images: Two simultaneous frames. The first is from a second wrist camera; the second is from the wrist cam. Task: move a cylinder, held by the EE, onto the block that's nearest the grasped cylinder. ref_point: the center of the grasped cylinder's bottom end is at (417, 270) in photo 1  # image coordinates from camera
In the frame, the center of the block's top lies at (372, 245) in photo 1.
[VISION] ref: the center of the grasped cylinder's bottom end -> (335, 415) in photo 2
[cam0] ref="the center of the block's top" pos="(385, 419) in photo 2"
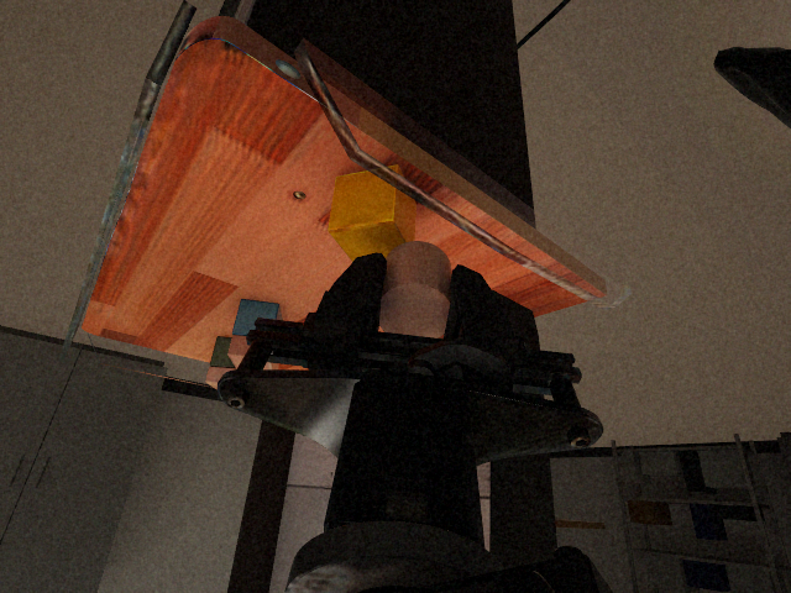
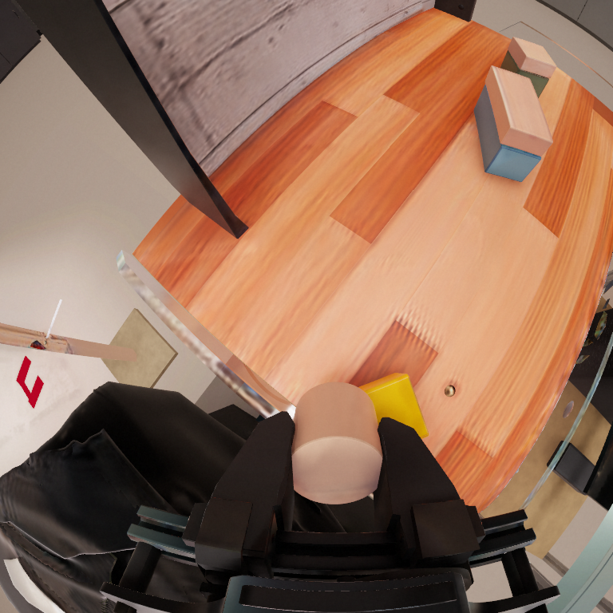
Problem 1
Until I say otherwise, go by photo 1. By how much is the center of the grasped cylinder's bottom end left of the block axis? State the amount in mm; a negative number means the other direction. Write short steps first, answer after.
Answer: Leading end at (417, 270), block at (372, 245)
Gap along the axis ≈ 8.8 mm
Pushed straight on, it lands at (418, 252)
Its miss has a component of 46.3 px right
Scale that way ≈ 2.33 px/mm
Offset = 46.3 / 2.33 = 19.9 mm
Final answer: -19.9
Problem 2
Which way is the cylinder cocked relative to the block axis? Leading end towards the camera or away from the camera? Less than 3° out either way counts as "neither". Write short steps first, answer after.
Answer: If it were straight, the cylinder would be seen about 60° from end-on
It's seen about 33° from end-on
Its rear end leans 60 - 33 = 27° towards the camera, so its leading end points away from the camera
Final answer: Away
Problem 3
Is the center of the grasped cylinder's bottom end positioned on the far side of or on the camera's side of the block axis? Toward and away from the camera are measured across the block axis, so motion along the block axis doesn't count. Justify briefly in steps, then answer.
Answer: Photo 1: leading end at (417, 270), block at (372, 245)
Photo 2: leading end at (335, 415), block at (385, 419)
Let g be the gap along the axis, d the offset away from photo 1's camera, and s the offset to the right in photo 1
s ≈ 19.9 mm
In photo 1 it looks 8.3 mm out along the axis: 0.84 g + 0.54 d - 0.04 s = 8.3
In photo 2 it looks -13.4 mm out along the axis: 0.22 g - 0.71 d - 0.67 s = -13.4
Solving: g = 9.0 mm, d = 2.9 mm
Final answer: Far side
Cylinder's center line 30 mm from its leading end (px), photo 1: (414, 315)
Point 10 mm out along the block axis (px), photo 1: (369, 265)
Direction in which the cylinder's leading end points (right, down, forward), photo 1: [0.08, -0.60, 0.80]
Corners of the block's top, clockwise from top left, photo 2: (338, 400), (408, 373), (430, 436), (362, 463)
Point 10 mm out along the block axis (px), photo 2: (389, 423)
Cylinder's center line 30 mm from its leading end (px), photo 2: (335, 474)
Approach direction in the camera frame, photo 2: [0.10, 0.20, 0.98]
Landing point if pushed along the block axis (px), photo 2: (335, 412)
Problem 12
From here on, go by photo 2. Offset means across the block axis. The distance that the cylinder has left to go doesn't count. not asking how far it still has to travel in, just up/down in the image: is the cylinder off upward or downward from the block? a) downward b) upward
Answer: b
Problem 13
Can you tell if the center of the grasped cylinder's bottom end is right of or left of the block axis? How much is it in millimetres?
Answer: Left, 19.8 mm
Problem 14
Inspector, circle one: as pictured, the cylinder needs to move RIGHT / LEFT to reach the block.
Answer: Right
